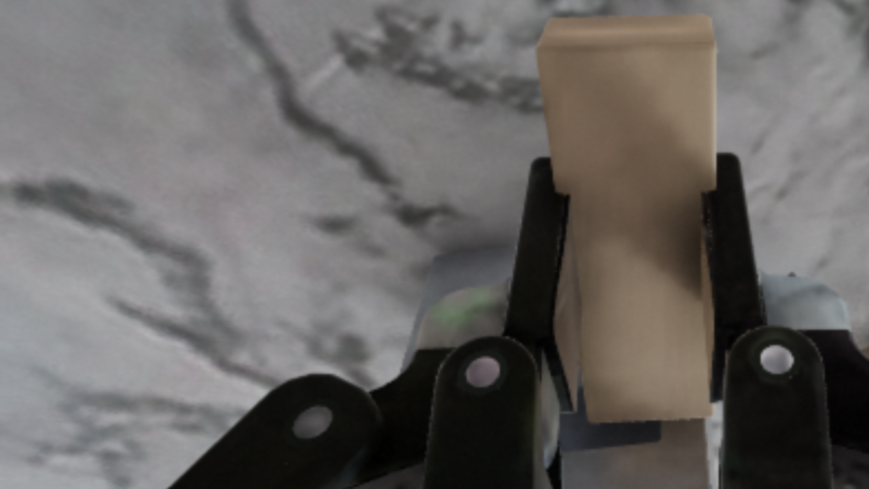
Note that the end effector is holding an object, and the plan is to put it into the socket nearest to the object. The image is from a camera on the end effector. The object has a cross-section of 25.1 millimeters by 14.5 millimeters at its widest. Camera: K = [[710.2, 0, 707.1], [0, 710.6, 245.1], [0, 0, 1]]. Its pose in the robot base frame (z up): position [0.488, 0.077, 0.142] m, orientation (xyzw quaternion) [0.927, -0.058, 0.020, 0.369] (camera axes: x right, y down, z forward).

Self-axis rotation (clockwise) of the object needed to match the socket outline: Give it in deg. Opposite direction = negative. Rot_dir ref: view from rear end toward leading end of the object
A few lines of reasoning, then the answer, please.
Across its leading end, its midline runs from (590, 398) to (713, 392)
Matched to the socket, that would run from (590, 398) to (713, 392)
So it's rolled about 0°
Final answer: 0
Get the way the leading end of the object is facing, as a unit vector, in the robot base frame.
[-0.10, -0.98, 0.16]
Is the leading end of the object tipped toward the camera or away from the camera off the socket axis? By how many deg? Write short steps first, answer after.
If it were straight, the object would be seen about 36° from end-on
It's seen about 44° from end-on
Its rear end leans 44 - 36 = 8° away from the camera, so its leading end points toward the camera
Final answer: 8 degrees toward
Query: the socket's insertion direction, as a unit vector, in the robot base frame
[-0.01, -1.00, 0.00]
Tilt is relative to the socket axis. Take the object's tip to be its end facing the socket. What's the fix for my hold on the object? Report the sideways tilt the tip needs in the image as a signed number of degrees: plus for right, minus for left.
7°
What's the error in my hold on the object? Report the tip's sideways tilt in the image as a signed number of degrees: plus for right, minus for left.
-7°
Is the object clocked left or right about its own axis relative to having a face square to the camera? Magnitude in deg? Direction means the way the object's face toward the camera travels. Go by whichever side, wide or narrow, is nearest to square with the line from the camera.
3 degrees left
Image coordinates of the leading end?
(652, 395)
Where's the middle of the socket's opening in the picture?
(597, 415)
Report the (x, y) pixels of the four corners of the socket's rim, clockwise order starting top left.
(538, 391), (659, 377), (661, 441), (531, 455)
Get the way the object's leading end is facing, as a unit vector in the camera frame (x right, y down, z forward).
[0.00, 0.83, 0.56]
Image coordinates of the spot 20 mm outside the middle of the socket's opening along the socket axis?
(577, 356)
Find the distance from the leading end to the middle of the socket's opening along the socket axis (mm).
4.6
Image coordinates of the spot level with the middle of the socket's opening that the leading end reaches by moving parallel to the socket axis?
(655, 408)
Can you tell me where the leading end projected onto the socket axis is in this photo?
(593, 402)
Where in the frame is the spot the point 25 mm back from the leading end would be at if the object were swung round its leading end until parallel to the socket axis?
(633, 315)
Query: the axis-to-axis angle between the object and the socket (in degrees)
10
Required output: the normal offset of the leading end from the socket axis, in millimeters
12.2
